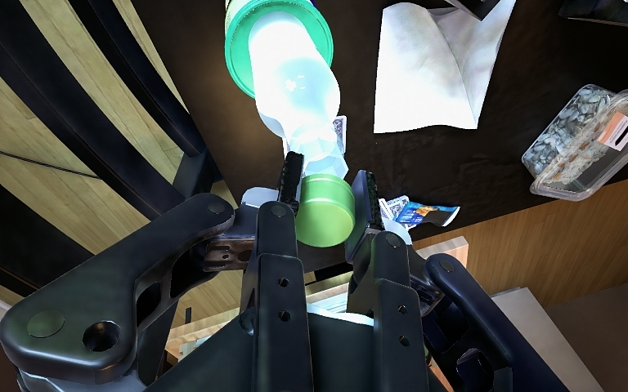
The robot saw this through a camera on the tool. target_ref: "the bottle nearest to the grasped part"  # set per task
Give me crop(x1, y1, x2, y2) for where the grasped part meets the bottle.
crop(260, 110, 380, 230)
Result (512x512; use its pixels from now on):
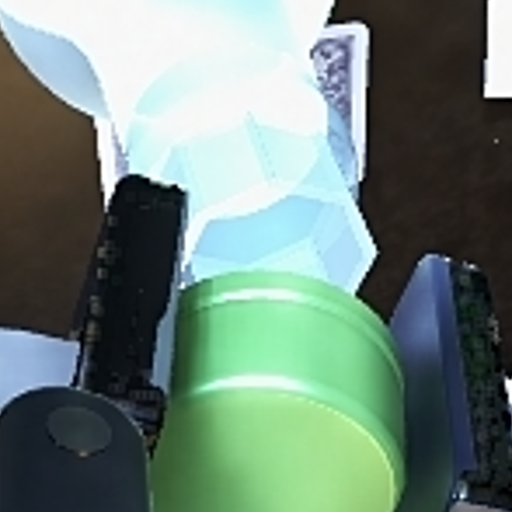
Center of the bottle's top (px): (272, 265)
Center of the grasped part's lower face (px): (265, 377)
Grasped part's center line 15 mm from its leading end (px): (259, 484)
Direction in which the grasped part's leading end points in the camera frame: [0.06, -0.65, 0.76]
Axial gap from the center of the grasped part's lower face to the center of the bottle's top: 11.2 mm
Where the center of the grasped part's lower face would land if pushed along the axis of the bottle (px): (242, 306)
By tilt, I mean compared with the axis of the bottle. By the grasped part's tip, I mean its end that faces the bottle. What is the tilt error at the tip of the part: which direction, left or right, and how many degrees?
Right, 14°
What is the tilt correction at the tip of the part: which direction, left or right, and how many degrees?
Left, 14°
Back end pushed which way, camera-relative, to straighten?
Away from the camera.
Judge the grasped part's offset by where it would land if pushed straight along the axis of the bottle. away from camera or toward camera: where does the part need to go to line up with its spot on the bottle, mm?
toward camera, 4.1 mm
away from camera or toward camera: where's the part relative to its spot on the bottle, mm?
away from camera, 4.1 mm
